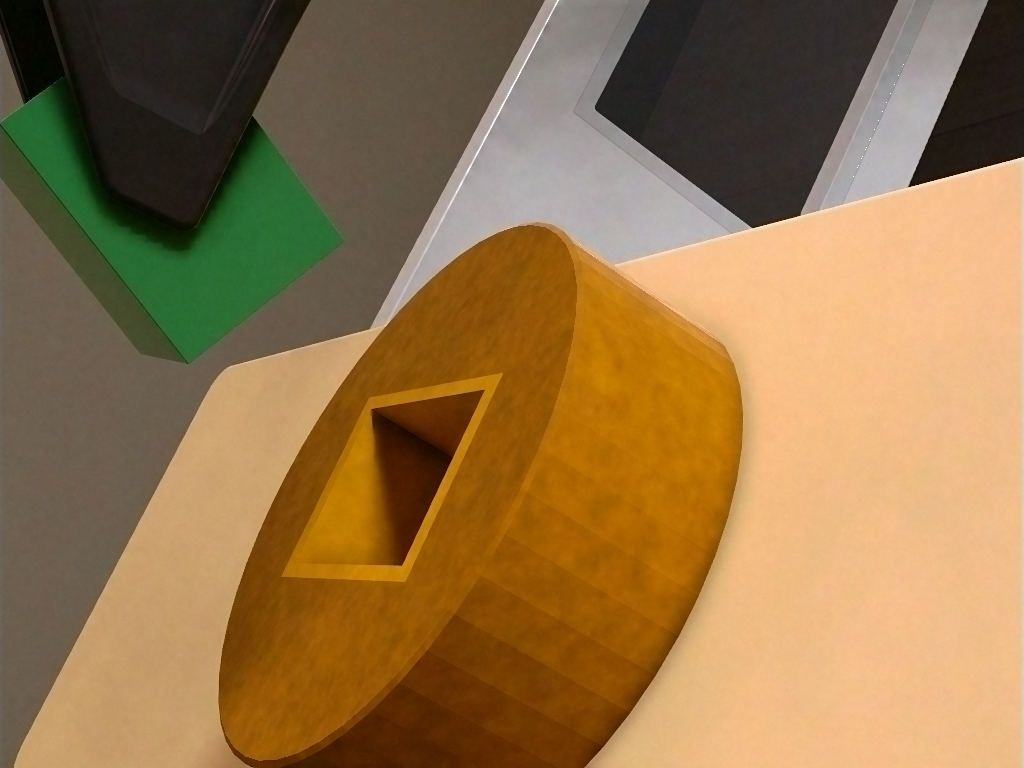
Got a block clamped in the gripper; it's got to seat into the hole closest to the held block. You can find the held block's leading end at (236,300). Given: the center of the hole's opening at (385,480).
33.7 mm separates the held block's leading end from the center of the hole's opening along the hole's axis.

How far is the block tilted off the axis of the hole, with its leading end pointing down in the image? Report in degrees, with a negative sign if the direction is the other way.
21

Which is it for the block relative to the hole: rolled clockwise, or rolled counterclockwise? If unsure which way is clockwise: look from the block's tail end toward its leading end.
clockwise

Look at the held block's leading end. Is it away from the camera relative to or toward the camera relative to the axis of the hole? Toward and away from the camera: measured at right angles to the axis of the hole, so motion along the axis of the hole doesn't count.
toward

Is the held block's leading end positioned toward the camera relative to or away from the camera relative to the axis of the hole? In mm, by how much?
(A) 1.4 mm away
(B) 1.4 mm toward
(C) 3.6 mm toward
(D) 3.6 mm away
C

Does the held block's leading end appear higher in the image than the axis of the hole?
yes

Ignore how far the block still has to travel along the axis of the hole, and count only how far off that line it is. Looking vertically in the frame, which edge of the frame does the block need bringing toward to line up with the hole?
The bottom edge

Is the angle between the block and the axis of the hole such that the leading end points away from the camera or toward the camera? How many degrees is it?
toward, 5 degrees

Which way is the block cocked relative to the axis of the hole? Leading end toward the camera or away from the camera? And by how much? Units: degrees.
toward, 5 degrees

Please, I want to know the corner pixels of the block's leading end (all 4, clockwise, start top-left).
(140,354), (277,247), (345,240), (188,364)

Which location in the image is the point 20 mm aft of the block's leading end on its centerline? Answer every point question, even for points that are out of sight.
(146,183)

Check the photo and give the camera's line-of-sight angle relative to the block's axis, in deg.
83 degrees

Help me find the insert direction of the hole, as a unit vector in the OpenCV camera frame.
[0.78, 0.49, 0.38]

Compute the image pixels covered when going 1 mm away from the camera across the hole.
2.4

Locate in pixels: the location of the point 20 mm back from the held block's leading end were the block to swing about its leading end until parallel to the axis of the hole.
(111,224)

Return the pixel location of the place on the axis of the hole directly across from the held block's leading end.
(189,366)

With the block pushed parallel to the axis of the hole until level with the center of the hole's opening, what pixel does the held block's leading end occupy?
(432,419)
